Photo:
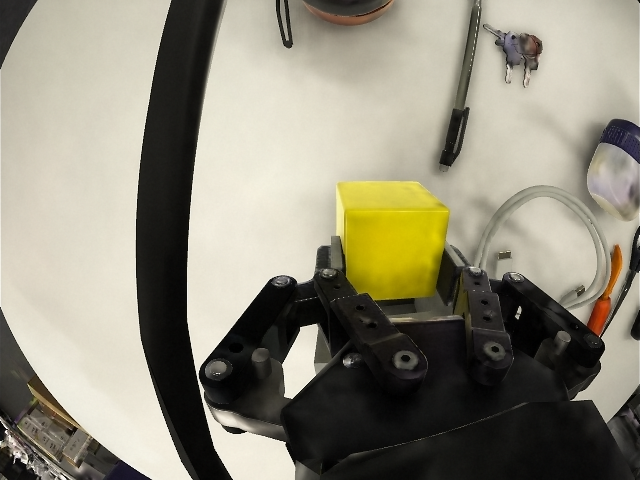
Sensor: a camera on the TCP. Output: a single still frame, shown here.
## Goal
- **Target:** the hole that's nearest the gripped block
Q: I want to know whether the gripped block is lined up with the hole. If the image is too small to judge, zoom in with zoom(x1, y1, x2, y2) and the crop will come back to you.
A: zoom(280, 150, 530, 400)
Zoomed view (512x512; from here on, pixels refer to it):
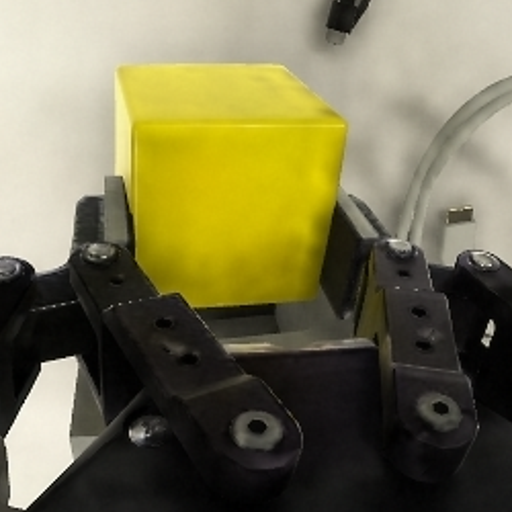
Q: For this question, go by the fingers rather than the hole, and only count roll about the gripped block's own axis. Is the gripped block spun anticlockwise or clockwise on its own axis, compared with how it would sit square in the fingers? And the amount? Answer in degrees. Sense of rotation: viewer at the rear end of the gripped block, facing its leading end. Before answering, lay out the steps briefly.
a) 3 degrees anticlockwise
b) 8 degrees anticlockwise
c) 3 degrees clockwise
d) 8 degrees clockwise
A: Across its leading end, its midline runs from (121, 261) to (290, 253)
Square in the fingers, that would run from (121, 258) to (291, 255)
So it's rolled about 3° anticlockwise
So: a
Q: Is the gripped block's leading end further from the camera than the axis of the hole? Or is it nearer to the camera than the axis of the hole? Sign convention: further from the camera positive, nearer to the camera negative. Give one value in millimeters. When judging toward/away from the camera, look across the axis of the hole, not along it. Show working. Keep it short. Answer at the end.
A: Leading end at (208, 257), hole at (208, 288)
Gap along the axis ≈ 12.9 mm
Pushed straight in, it lands at (209, 295)
Its miss has a component of 6.5 px nearer to the camera
Scale that way ≈ 1.84 px/mm
Offset = 6.5 / 1.84 = 3.5 mm
So: -3.5
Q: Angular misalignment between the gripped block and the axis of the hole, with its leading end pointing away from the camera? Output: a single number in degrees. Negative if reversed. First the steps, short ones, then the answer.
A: If it were straight, the gripped block would be seen about 60° from end-on
It's seen about 58° from end-on
Its rear end leans 60 - 58 = 2° nearer to the camera, so its leading end points further from the camera
So: 2
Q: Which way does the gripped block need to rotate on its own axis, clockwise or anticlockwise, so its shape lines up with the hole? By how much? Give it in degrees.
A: Clockwise, 6 degrees
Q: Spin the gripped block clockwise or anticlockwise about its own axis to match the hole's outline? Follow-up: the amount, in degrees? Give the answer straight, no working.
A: Clockwise, 6 degrees
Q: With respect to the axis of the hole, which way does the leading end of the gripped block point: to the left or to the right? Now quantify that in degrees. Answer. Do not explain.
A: Left, 7 degrees
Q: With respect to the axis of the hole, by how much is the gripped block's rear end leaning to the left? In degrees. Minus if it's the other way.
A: -7
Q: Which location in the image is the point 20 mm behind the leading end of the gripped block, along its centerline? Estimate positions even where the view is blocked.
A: (214, 194)
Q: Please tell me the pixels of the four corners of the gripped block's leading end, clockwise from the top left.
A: (115, 218), (267, 213), (318, 302), (129, 314)
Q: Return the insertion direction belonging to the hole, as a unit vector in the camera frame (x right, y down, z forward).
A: [0.13, 0.92, 0.38]
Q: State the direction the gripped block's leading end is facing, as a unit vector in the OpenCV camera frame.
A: [0.02, 0.90, 0.44]
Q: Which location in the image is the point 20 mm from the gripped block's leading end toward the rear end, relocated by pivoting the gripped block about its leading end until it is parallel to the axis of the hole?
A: (205, 193)
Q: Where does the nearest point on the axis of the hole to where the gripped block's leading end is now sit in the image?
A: (207, 251)
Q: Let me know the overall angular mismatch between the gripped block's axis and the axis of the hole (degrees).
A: 7 degrees
